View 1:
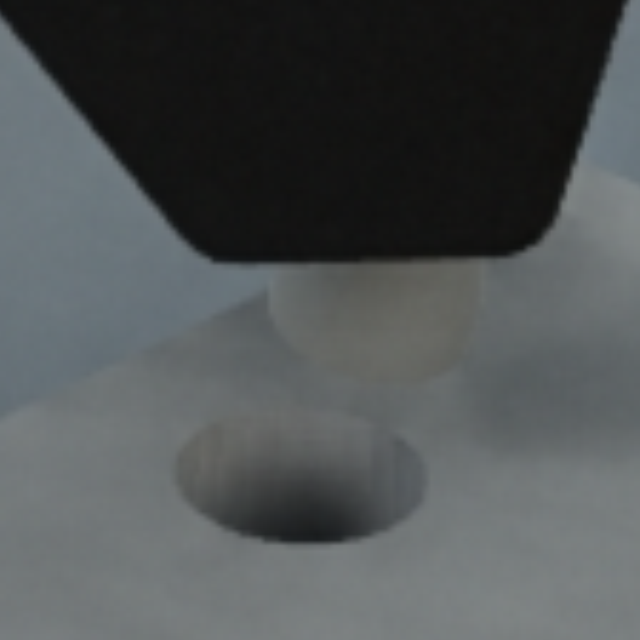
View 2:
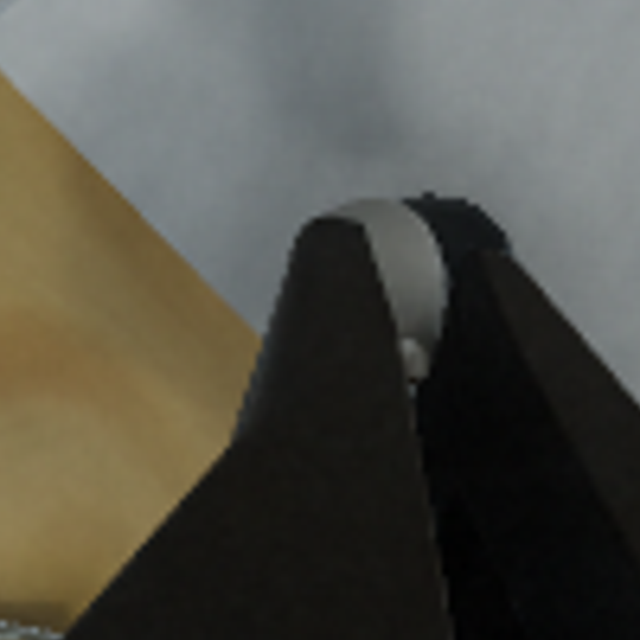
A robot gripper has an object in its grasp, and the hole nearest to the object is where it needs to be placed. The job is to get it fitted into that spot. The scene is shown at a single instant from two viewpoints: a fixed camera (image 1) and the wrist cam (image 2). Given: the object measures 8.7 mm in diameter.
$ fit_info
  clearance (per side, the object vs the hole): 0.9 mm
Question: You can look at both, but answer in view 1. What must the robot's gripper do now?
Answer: Swing the object's tail end 8° left and 11° farther from the camera, pivoting on its leading end. Shift the object 3 mm left and 4 mm closer to the camera. Then slide it straight in.
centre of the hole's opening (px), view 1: (301, 474)
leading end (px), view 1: (371, 313)
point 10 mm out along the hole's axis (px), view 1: (311, 261)
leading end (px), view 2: (368, 266)
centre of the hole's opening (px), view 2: (434, 271)
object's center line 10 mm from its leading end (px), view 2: (393, 329)
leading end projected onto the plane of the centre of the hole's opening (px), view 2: (373, 225)
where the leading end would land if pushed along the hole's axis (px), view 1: (364, 424)
